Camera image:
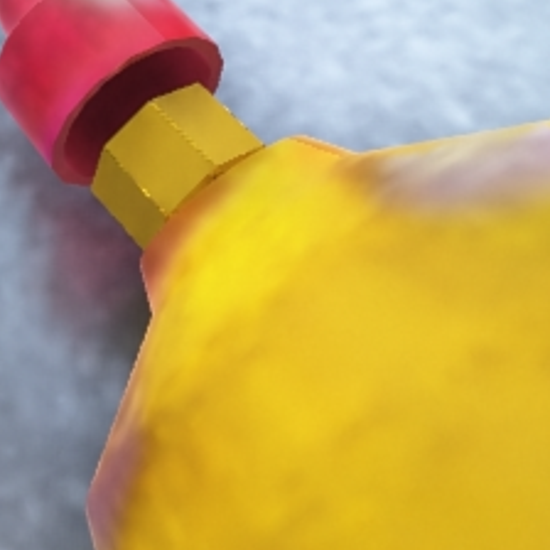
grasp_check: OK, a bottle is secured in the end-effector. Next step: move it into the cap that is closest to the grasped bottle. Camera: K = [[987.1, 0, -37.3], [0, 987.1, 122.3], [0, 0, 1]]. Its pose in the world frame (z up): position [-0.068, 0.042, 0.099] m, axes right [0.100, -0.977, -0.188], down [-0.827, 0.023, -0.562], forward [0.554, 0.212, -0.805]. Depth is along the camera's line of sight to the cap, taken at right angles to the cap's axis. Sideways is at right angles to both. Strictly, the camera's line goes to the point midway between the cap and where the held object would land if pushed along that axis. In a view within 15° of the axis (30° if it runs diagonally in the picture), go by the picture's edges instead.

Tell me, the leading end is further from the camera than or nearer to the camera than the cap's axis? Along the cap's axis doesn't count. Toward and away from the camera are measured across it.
further
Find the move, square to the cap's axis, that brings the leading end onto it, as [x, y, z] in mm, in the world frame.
[0.0, 0.0, 2.2]
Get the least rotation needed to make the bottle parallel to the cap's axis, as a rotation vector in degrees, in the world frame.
[0, -1, -4]
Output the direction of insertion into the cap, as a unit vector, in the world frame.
[0.83, 0.55, 0.01]
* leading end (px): (155,145)
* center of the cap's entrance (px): (137,113)
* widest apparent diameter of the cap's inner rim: 177 px
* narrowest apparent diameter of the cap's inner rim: 86 px
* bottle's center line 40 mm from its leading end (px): (498,499)
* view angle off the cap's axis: 60.6°
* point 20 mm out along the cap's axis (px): (269,273)
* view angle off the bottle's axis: 63.5°
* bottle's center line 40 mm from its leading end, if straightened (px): (464,524)
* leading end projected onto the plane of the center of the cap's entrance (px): (139,125)
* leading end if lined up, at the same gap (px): (154,133)
